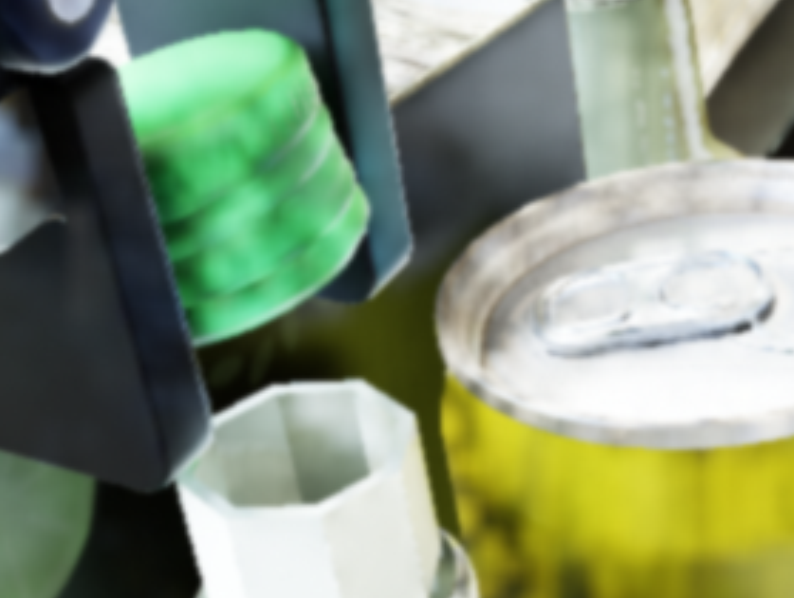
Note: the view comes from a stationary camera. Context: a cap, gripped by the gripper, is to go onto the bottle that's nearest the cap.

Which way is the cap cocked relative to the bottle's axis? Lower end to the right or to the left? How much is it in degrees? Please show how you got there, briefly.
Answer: Lower end at x=229, y=280
10 mm back along its center line: x=184, y=174
If it were straight, that would be at x=203, y=174
The difference has a component of 19.4 px to the left
At about 12.44 px/mm, that's 19.4 / 12.44 = 1.6 mm
Its top leans asin(1.6 / 10) = 9° that way, so its lower end points to the right
Answer: 9 degrees right
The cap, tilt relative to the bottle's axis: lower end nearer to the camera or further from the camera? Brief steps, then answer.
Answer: If it were straight, the cap would be seen about 61° from end-on
It's seen about 69° from end-on
Its top leans 69 - 61 = 8° further from the camera, so its lower end points nearer to the camera
Answer: Nearer
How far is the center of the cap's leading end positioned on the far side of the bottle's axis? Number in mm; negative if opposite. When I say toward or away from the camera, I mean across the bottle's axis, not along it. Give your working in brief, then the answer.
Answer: Lower end at x=229, y=280, bottle at x=293, y=446
Gap along the axis ≈ 13.7 mm
Pushed straight on, it lands at x=262, y=415
Its miss has a component of 37.3 px further from the camera
Scale that way ≈ 6.48 px/mm
Offset = 37.3 / 6.48 = 5.8 mm
Answer: 5.8
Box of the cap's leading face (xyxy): [86, 203, 373, 363]
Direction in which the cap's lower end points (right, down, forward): [0.35, 0.84, 0.41]
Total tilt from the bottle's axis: 12 degrees
